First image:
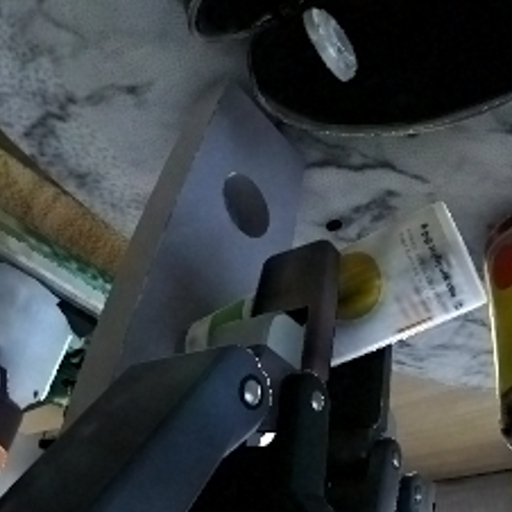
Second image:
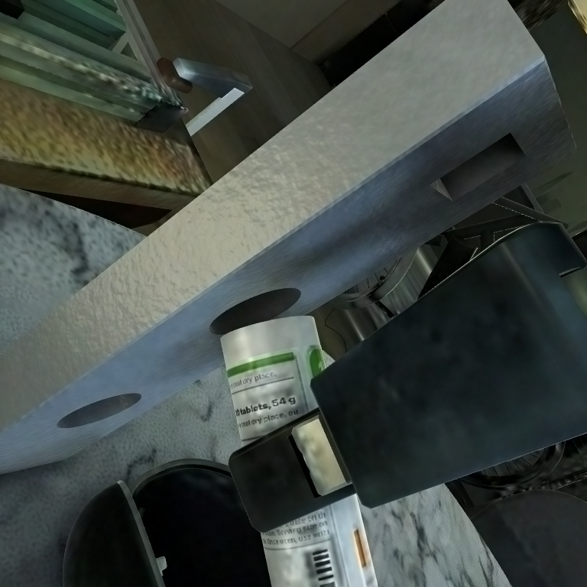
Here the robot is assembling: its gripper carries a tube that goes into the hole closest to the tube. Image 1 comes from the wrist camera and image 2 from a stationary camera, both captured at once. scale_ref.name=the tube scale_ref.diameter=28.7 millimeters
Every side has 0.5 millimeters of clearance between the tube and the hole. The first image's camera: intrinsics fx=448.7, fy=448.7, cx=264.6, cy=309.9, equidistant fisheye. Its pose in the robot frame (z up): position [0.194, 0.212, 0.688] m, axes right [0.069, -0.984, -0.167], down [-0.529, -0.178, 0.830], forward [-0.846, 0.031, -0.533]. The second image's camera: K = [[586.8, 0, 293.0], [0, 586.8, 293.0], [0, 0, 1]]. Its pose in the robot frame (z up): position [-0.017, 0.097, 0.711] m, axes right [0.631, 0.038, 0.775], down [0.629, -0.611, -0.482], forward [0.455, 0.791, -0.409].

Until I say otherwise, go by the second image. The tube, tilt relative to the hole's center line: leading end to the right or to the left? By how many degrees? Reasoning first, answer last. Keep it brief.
Leading end at x=267, y=328
50 mm back along its center line: x=305, y=500
If it were straight, that would be at x=337, y=491
The difference has a component of 32.9 px to the left
At about 3.62 px/mm, that's 32.9 / 3.62 = 9.1 mm
Its rear end leans asin(9.1 / 50) = 10° that way, so its leading end points to the right
=> right, 10°
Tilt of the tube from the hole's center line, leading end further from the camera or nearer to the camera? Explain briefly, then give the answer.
If it were straight, the tube would be seen about 76° from end-on
It's seen about 81° from end-on
Its rear end leans 81 - 76 = 5° further from the camera, so its leading end points nearer to the camera
=> nearer
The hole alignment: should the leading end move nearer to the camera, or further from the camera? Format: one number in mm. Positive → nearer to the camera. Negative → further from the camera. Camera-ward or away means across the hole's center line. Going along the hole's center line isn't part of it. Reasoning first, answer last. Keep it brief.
The second image: leading end at x=267, y=328, hole at x=255, y=312
The first image: leading end at x=216, y=361, hole at x=207, y=364
Let g be the gap along the axis, d the offset away from the second image's camera, and s the offset to the right in the second image
s ≈ 1.3 mm
In the second image it looks 5.9 mm out along the axis: 0.96 g + 0.28 d = 5.9
In the first image it looks -0.2 mm across the axis (down is positive): -0.9 d + 0.44 s = -0.2
Solving: g = 5.9 mm, d = 0.9 mm
=> 0.9
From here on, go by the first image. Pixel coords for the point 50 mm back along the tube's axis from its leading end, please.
x=356, y=300
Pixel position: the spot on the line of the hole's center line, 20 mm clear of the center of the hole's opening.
x=253, y=354
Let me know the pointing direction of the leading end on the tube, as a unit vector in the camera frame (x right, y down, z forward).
[-0.80, 0.38, 0.46]
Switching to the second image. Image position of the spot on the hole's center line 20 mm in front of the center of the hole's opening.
x=281, y=373
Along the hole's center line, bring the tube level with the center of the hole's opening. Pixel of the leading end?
x=259, y=311
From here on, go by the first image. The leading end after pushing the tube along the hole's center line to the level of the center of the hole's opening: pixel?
x=204, y=364
